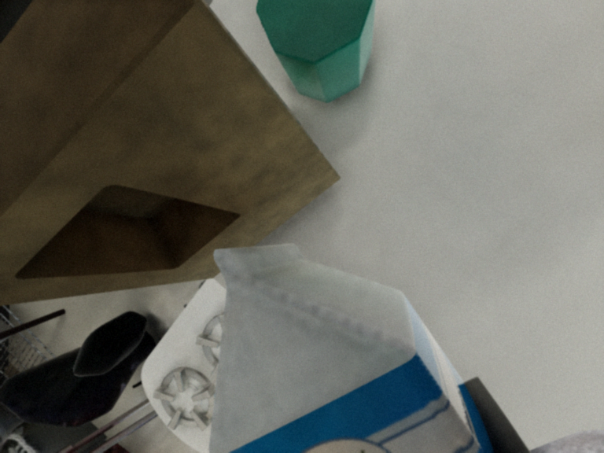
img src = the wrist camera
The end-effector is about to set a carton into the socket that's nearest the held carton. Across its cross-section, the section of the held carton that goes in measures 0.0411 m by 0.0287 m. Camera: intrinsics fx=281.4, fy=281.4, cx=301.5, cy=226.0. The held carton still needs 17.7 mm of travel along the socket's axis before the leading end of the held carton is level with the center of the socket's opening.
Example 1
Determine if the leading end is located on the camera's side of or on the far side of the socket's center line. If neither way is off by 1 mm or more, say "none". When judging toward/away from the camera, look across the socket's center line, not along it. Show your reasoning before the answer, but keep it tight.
Leading end at (264, 246), socket at (153, 239)
Gap along the axis ≈ 17.7 mm
Pushed straight in, it lands at (229, 189)
Its miss has a component of 14.1 px towards the camera
Scale that way ≈ 1.91 px/mm
Offset = 14.1 / 1.91 = 7.4 mm
Answer: camera's side
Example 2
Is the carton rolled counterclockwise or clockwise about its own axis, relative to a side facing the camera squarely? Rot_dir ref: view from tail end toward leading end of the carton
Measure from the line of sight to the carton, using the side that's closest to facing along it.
counterclockwise
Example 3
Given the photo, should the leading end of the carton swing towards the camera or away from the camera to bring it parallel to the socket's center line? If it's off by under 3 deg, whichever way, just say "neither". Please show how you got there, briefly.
Leading end at (264, 246)
30 mm back along its center line: (333, 361)
If it were straight, that would be at (335, 362)
The difference has a component of 2.6 px away from the camera
At about 1.11 px/mm, that's 2.6 / 1.11 = 2.3 mm
Its tail end leans asin(2.3 / 30) = 4° that way, so its leading end points towards the camera
Answer: away
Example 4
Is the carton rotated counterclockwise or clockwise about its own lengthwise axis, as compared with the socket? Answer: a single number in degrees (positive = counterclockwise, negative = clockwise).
1
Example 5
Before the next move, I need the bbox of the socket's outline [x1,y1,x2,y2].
[9, 181, 242, 280]
